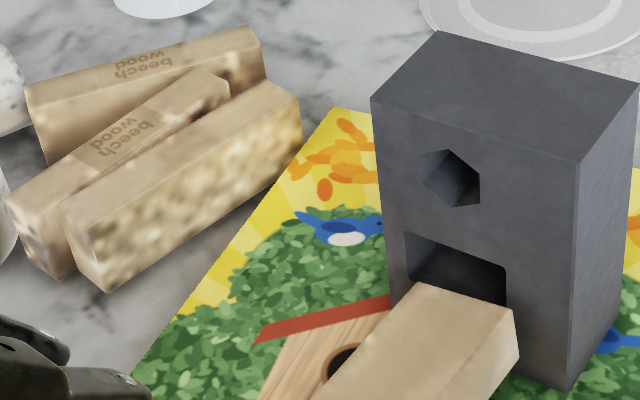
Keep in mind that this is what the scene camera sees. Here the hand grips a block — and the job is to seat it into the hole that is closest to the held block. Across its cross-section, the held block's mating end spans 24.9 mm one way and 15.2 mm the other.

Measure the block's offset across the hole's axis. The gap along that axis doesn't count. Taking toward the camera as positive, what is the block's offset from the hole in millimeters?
-4.3 mm

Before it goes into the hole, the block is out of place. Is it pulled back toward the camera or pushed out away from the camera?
Pushed out

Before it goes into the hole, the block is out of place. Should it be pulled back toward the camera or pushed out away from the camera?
Pulled back

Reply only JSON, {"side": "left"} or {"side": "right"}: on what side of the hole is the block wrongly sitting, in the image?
{"side": "right"}

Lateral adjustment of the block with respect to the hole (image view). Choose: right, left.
Left

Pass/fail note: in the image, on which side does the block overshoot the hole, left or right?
Right

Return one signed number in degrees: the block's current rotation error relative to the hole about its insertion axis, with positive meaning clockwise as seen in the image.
-8

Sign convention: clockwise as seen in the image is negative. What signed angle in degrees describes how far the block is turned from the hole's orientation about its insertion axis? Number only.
8

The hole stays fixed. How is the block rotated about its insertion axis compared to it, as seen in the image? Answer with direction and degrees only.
counterclockwise 8 degrees
